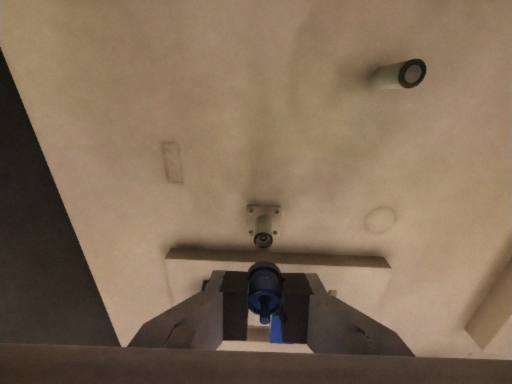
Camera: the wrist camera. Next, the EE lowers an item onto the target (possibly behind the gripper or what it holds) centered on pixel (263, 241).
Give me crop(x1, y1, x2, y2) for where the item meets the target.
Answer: crop(190, 220, 320, 350)
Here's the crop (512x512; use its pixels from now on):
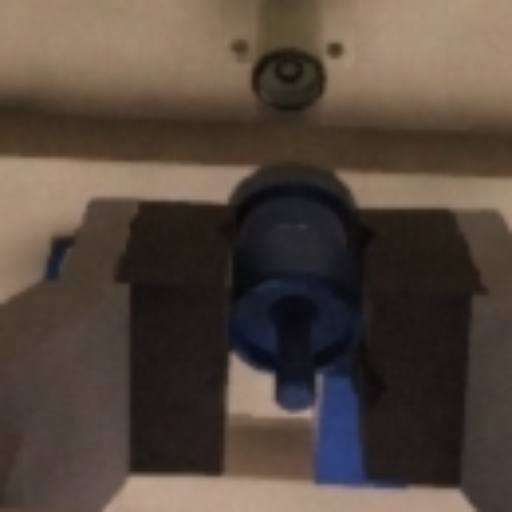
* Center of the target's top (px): (288, 82)
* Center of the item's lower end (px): (291, 213)
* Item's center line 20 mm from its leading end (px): (295, 377)
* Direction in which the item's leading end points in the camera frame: [0.02, -0.36, 0.93]
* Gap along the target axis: 6.5 mm
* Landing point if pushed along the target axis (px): (291, 170)
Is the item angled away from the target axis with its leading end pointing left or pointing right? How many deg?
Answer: Left, 1.1°
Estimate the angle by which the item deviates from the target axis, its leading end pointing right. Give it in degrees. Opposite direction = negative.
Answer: -1.1
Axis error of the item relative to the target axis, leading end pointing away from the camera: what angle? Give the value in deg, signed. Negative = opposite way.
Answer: 4.1
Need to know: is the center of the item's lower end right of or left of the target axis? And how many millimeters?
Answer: Right, 0.4 mm
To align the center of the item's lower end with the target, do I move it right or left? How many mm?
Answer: Left, 0.4 mm
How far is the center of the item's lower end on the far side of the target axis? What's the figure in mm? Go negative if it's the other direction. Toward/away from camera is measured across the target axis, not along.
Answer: 12.6
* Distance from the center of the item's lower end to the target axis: 12.6 mm
